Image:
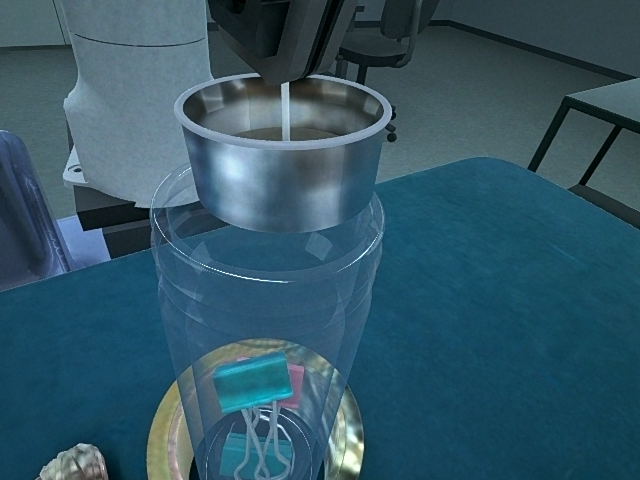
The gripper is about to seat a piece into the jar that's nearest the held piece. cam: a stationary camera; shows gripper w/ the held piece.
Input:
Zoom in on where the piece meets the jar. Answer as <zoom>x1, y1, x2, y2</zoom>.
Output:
<zoom>20, 0, 410, 390</zoom>
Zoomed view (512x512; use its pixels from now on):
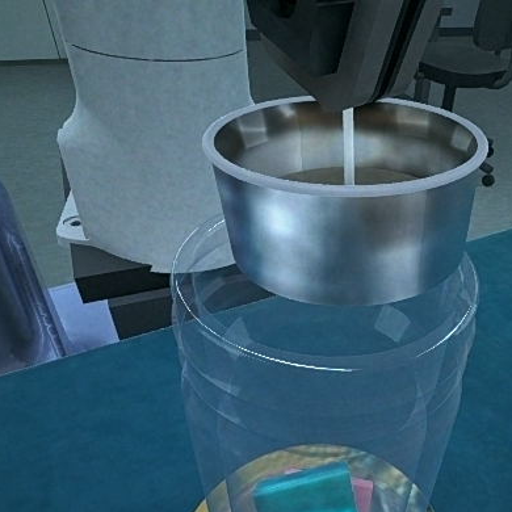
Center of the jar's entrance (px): (332, 260)
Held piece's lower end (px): (350, 238)
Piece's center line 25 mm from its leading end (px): (348, 114)
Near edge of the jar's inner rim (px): (324, 355)
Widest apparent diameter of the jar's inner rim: 273 px
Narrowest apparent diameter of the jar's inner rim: 156 px
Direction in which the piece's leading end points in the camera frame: [-0.04, 0.79, 0.61]
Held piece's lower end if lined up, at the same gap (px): (332, 249)
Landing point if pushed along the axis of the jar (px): (349, 249)
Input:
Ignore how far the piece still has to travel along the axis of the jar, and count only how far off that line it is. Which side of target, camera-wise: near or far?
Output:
Far.
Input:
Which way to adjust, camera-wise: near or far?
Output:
Near.
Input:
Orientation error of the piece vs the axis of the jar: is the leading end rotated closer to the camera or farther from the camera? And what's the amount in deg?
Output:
Closer, 2 degrees
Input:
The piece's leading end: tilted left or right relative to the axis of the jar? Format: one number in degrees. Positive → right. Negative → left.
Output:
4
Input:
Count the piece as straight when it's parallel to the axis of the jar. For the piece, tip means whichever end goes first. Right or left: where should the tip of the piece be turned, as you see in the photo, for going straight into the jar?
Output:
left
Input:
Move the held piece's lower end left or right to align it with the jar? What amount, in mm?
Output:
Left, 3.4 mm
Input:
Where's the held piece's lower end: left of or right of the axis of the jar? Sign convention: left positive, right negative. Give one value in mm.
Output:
-3.4
